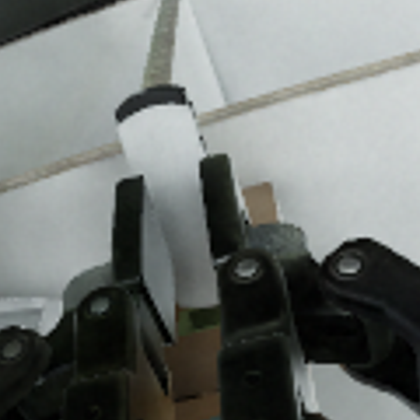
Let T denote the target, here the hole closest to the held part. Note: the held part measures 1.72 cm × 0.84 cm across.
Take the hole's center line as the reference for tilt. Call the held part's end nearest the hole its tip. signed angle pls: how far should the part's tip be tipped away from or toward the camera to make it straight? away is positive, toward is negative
+7°
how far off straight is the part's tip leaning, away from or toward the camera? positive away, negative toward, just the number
-7°
